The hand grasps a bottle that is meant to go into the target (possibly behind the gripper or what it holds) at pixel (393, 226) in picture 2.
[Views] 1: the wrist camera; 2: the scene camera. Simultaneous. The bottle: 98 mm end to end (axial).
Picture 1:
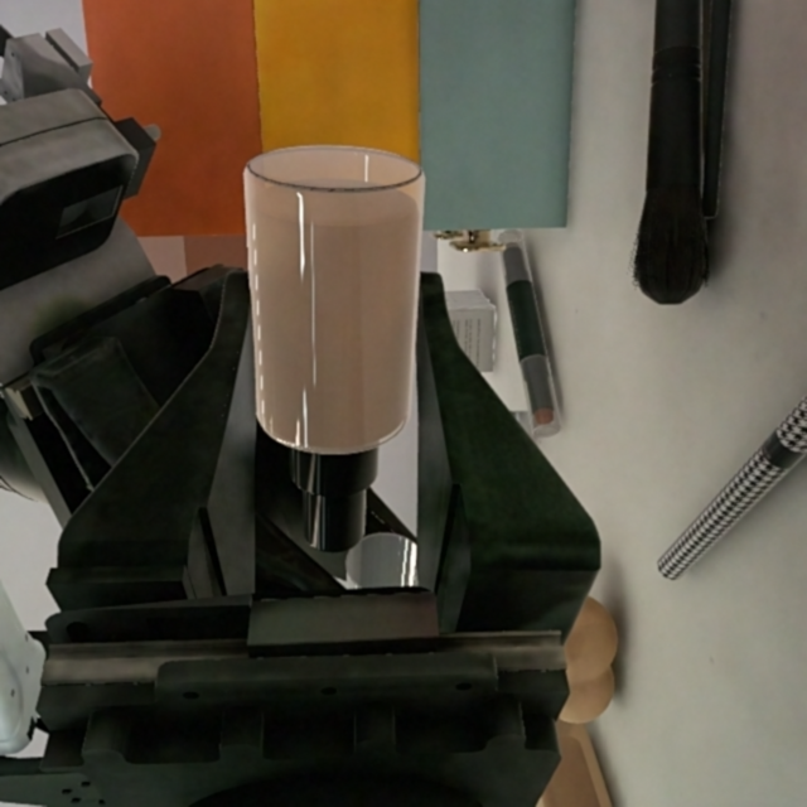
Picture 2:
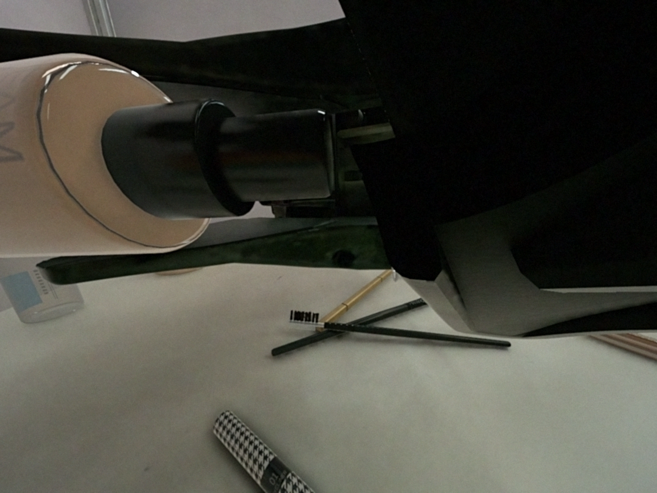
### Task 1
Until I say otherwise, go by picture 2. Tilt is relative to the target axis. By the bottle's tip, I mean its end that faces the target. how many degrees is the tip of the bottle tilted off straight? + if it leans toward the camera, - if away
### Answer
-9°
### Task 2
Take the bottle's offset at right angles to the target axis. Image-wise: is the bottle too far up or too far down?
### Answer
Too far up
